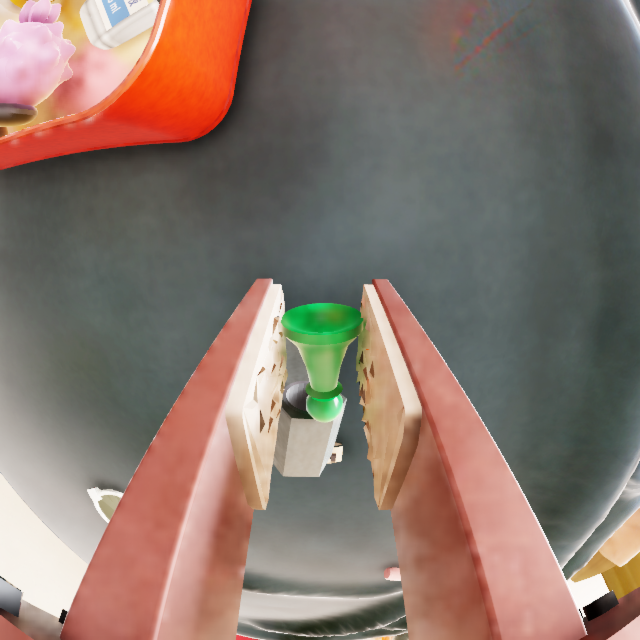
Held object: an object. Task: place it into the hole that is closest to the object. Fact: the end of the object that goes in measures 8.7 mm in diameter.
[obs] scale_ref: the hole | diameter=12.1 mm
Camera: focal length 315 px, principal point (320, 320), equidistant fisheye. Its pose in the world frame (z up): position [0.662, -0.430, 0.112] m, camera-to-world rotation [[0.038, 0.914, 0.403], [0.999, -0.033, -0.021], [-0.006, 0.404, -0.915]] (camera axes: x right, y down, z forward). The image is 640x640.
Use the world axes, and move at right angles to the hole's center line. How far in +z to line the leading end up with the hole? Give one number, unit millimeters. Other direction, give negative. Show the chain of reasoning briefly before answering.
Move right ≈ -4.9 mm, along [0.20, 0.97, 0.11]
Move away from the camera ≈ 7.0 mm, along [0.02, 0.11, -0.99]
z: -4.9 × 0.11 + 7.0 × -0.99 = -7.5 mm
Final answer: -7.5
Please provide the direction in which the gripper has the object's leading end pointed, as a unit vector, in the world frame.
[1.00, -0.01, 0.02]
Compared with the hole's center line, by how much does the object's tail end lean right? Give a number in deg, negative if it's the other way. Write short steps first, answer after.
Leading end at (324, 417)
20 mm back along its center line: (322, 344)
If it were straight, that would be at (340, 346)
The difference has a component of 18.1 px left
At about 4.73 px/mm, that's 18.1 / 4.73 = 3.8 mm
Its tail end leans asin(3.8 / 20) = 11° that way, so its leading end points right
Final answer: -11
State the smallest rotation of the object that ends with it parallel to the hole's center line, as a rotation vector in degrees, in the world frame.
[0, 1, -11]
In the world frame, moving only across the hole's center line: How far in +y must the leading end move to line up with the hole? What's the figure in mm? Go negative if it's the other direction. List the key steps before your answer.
Move right ≈ -4.9 mm, along [0.20, 0.97, 0.11]
Move away from the camera ≈ 7.0 mm, along [0.02, 0.11, -0.99]
y: -4.9 × 0.97 + 7.0 × 0.11 = -4.0 mm
Final answer: -4.0
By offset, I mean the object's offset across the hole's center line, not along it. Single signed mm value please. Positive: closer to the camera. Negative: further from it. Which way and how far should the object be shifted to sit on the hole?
-7.0
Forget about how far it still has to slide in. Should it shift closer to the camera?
No
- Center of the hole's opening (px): (309, 396)
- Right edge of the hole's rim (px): (331, 401)
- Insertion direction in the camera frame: [-0.16, 0.90, 0.40]
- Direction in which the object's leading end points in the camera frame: [0.03, 0.92, 0.39]
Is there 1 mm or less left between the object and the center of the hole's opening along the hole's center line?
Yes
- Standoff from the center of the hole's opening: 0.1 mm
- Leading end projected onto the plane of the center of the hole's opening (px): (324, 417)
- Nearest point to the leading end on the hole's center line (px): (309, 396)
